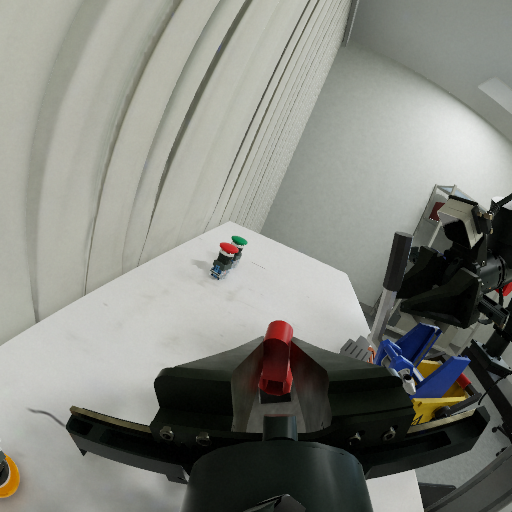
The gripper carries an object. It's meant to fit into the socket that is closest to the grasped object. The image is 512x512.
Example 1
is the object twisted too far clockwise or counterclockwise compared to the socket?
clockwise
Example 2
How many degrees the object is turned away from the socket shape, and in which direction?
16° clockwise
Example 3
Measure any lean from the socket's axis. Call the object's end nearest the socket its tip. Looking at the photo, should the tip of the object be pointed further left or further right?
It should be pointed further right.
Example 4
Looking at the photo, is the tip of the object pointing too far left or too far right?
It's pointing too far left.
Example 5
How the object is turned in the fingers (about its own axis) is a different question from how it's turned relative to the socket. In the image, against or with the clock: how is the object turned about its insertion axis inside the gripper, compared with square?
with the clock
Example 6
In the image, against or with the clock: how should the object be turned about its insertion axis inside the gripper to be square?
against the clock
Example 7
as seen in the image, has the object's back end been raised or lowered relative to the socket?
it's been raised.
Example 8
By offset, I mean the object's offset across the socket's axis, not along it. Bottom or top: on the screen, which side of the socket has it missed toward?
top
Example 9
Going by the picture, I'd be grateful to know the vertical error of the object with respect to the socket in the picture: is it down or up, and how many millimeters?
Up, 2.0 mm
